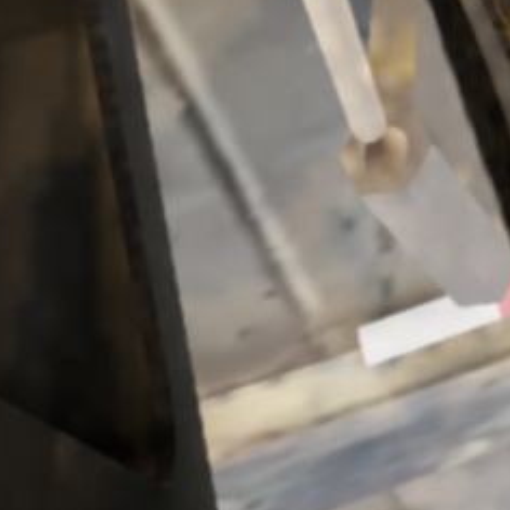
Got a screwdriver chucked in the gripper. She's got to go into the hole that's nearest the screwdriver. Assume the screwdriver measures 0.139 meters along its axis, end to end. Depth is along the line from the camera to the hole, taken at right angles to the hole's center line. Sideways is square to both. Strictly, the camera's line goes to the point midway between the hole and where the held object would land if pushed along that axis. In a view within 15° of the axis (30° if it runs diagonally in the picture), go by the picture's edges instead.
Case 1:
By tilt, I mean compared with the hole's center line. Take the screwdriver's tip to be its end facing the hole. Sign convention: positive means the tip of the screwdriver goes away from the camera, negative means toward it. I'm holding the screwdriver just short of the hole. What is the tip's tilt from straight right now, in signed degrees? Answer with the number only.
12
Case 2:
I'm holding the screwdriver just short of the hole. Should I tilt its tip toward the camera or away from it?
Toward the camera.
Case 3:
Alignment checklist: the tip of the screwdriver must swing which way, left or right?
right
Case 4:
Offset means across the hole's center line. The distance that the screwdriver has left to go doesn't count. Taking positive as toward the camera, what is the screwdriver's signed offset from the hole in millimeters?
+2.7 mm
